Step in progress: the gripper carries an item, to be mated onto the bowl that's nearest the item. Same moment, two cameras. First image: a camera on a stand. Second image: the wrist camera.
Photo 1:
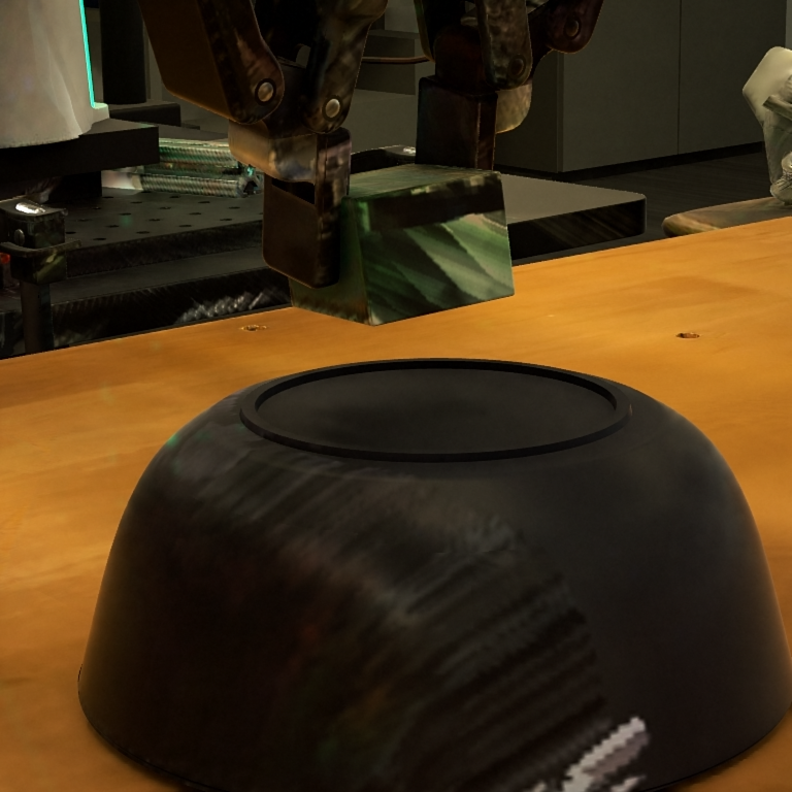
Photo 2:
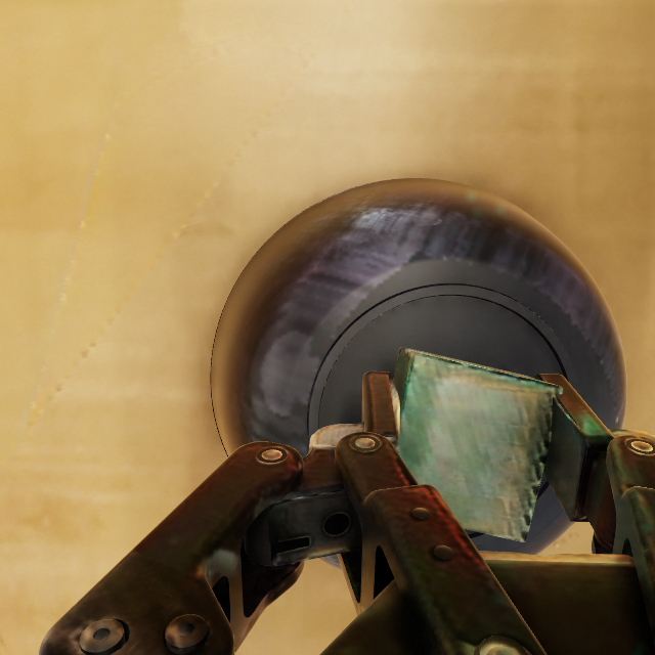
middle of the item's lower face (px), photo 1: [401, 302]
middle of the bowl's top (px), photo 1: [432, 410]
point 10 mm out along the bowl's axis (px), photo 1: [432, 368]
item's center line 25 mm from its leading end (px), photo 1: [389, 194]
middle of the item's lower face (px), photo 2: [448, 427]
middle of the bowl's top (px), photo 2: [441, 421]
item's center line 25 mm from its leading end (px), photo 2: [465, 448]
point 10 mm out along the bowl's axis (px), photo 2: [448, 430]
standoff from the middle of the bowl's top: 25.4 mm
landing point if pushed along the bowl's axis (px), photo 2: [430, 404]
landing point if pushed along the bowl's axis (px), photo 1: [403, 408]
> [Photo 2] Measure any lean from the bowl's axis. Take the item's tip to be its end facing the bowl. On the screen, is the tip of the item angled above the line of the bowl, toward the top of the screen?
No
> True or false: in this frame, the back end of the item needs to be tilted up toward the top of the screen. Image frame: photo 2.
False
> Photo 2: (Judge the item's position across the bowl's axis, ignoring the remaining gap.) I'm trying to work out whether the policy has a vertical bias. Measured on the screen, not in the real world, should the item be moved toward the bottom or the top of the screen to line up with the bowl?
Bottom
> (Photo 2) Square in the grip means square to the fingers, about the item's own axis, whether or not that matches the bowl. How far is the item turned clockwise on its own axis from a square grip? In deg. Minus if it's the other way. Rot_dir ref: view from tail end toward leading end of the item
11
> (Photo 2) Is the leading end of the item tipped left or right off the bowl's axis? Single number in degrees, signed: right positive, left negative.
3
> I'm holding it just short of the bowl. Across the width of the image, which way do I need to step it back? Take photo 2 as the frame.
To the right.
